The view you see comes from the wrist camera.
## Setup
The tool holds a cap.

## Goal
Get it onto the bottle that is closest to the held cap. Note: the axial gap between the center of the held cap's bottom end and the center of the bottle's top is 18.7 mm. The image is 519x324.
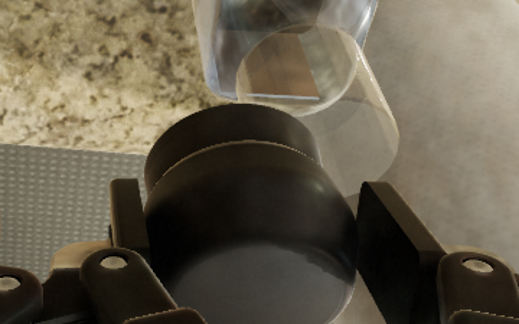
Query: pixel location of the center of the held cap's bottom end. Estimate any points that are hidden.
(231, 171)
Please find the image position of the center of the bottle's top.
(325, 155)
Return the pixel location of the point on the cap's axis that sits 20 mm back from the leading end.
(241, 226)
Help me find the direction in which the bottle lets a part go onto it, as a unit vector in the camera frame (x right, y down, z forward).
[0.00, -0.66, 0.75]
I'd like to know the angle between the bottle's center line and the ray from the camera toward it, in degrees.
46
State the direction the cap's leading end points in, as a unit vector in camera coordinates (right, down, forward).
[0.00, -0.64, 0.77]
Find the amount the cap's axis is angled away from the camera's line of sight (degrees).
44
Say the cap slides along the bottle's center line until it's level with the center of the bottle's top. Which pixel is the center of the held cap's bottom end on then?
(223, 127)
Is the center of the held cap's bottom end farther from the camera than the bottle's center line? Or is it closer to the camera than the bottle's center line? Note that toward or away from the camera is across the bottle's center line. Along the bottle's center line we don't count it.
closer
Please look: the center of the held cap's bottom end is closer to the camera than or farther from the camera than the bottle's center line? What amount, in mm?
22 mm closer
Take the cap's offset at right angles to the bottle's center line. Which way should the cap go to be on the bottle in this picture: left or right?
right
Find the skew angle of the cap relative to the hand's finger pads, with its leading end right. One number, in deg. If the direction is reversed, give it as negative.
0
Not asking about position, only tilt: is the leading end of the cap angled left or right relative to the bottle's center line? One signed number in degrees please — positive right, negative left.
-1
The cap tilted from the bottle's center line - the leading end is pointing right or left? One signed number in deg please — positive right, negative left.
-1
